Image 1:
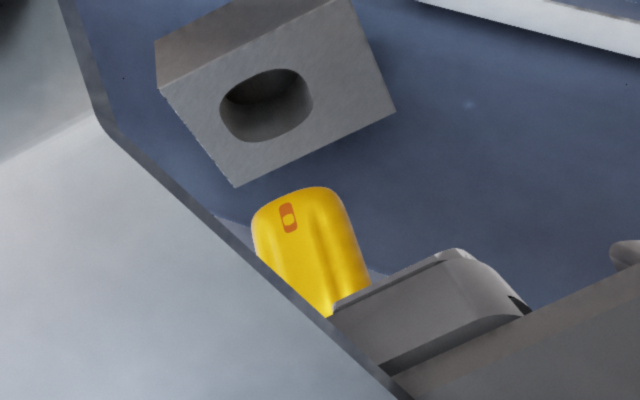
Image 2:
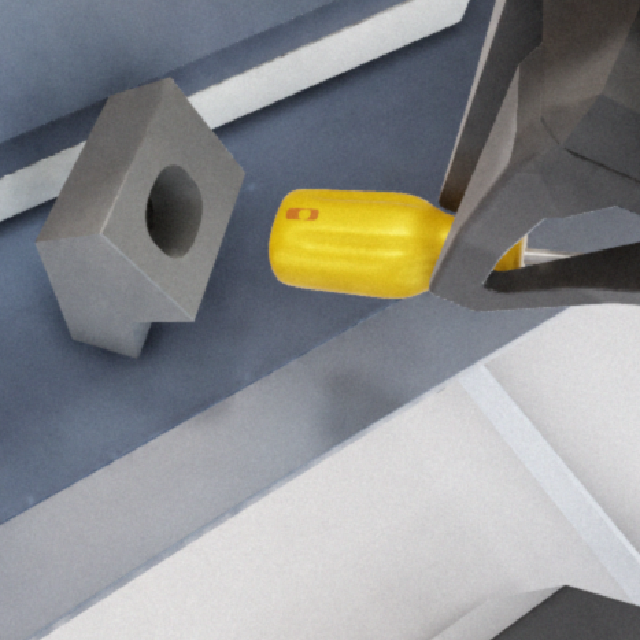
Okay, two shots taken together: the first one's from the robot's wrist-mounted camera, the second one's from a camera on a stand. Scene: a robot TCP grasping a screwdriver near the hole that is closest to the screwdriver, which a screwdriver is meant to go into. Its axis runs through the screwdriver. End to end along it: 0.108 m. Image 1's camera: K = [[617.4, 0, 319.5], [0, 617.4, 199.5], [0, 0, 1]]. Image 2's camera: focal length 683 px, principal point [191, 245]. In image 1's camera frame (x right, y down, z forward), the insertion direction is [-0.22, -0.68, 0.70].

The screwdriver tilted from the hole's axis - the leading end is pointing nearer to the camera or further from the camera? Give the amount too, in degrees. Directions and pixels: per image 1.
nearer, 13 deg
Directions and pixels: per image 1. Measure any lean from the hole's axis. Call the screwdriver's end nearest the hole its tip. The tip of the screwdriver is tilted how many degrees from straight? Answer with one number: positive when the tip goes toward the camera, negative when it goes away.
+13°
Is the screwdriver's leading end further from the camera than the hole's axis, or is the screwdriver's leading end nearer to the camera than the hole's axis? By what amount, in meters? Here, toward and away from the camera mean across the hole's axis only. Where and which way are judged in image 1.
further, 0.0140 m
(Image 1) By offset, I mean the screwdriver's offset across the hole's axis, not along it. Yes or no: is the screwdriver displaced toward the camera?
No
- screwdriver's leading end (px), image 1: [295, 208]
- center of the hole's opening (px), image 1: [267, 107]
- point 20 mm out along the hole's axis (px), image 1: [278, 147]
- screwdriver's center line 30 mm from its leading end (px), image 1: [322, 301]
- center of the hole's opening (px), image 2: [175, 211]
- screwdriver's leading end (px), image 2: [282, 236]
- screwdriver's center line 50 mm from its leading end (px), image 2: [468, 251]
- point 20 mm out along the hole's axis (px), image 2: [229, 203]
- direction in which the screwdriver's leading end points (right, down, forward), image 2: [-0.87, -0.08, 0.49]
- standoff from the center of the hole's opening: 0.0313 m
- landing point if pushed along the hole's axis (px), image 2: [196, 245]
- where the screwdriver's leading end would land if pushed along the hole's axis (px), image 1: [277, 141]
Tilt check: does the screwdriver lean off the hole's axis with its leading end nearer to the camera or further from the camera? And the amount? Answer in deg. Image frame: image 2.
nearer, 8 deg
